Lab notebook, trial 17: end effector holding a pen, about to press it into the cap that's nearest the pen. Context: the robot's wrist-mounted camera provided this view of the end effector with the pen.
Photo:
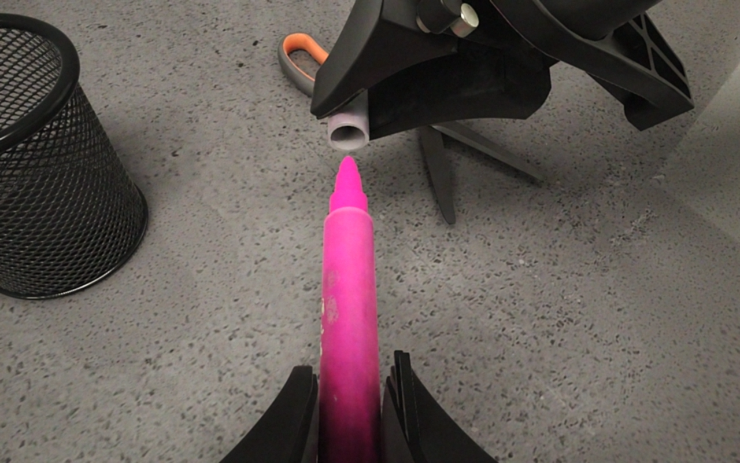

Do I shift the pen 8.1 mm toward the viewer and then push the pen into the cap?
Not yet. That move goes the wrong way. Move the pen 8.1 mm away from the viewer. Then guide it straight in.
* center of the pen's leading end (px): [348, 157]
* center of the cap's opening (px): [347, 137]
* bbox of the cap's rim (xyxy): [330, 125, 365, 149]
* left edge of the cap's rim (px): [330, 138]
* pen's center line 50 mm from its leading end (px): [349, 296]
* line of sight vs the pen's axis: 50°
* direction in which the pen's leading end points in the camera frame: [-0.03, -0.85, 0.53]
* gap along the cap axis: 16.1 mm
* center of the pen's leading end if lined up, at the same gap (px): [348, 172]
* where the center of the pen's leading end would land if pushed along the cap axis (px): [347, 121]
